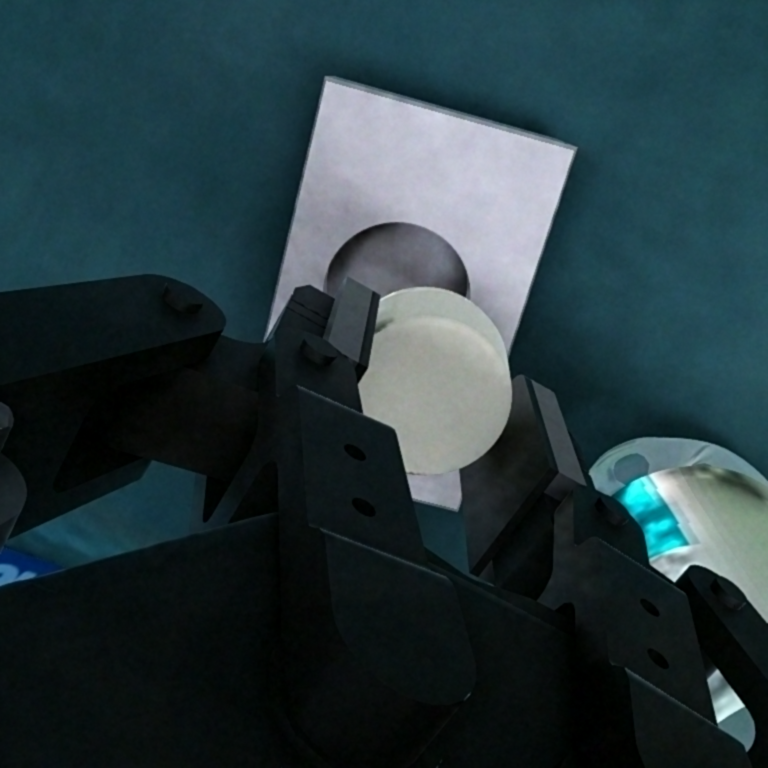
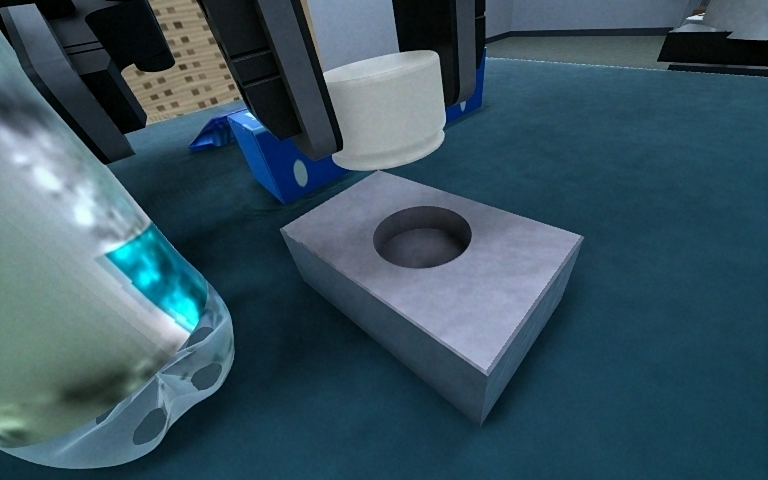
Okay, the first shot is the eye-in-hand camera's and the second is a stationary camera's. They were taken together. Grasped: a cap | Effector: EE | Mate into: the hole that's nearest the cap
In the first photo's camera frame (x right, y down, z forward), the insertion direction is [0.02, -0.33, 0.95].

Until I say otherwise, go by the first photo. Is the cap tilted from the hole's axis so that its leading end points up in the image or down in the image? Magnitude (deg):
up, 3 degrees

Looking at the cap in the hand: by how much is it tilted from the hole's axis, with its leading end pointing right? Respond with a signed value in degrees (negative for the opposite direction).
0

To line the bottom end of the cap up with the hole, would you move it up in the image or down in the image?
up

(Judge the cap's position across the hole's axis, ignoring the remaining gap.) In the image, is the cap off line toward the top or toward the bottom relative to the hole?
Toward the bottom
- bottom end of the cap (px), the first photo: (423,361)
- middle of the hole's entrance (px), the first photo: (396,296)
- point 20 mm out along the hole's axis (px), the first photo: (395,319)
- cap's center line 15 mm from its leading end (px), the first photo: (424,392)
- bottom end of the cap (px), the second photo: (387,145)
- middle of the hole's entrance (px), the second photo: (420,233)
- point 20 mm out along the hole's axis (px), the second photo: (416,181)
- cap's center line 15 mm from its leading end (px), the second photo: (375,83)
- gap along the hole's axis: 33.1 mm
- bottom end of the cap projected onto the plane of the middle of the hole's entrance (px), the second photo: (401,239)
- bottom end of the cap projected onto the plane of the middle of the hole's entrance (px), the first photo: (420,317)

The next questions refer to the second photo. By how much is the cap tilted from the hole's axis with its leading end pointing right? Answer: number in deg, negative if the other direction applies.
2
